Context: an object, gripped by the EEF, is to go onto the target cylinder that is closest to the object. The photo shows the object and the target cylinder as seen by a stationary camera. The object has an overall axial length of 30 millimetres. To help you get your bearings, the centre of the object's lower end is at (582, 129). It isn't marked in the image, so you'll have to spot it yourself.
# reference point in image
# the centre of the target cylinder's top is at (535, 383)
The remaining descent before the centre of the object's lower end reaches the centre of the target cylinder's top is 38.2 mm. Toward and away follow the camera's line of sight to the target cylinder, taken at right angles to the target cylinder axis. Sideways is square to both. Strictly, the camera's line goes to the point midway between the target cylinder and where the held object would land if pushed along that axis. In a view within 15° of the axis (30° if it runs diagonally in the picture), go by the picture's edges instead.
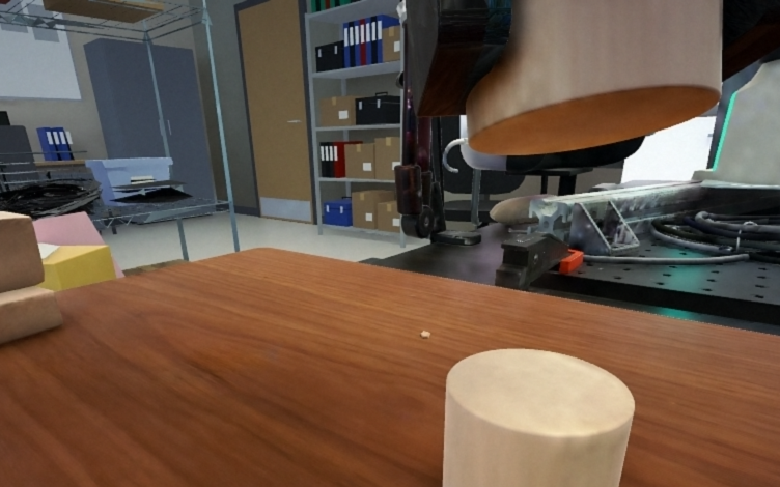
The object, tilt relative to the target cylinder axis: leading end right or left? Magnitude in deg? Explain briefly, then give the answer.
Leading end at (582, 129)
10 mm back along its center line: (580, 45)
If it were straight, that would be at (593, 38)
The difference has a component of 13.0 px left
At about 8.94 px/mm, that's 13.0 / 8.94 = 1.5 mm
Its rear end leans asin(1.5 / 10) = 9° that way, so its leading end points right
Answer: Right, 9 deg
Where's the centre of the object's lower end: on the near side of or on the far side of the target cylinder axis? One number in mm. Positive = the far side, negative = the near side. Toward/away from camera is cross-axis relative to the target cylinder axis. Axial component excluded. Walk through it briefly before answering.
Leading end at (582, 129), target cylinder at (535, 383)
Gap along the axis ≈ 38.2 mm
Pushed straight on, it lands at (548, 391)
Its miss has a component of 6.3 px to the near side
Scale that way ≈ 2.87 px/mm
Offset = 6.3 / 2.87 = 2.2 mm
Answer: -2.2
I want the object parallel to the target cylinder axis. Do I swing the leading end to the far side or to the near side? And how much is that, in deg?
Far side, 11 deg
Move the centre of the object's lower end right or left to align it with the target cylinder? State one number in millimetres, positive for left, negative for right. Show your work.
Leading end at (582, 129), target cylinder at (535, 383)
Gap along the axis ≈ 38.2 mm
Pushed straight on, it lands at (548, 391)
Its miss has a component of 13.8 px right
Scale that way ≈ 6.64 px/mm
Offset = 13.8 / 6.64 = 2.1 mm
Answer: +2.1
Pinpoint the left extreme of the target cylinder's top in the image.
(447, 370)
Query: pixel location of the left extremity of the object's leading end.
(469, 148)
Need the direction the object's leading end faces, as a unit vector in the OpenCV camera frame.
[0.09, 0.99, 0.14]
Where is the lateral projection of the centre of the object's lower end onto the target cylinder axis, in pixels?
(565, 129)
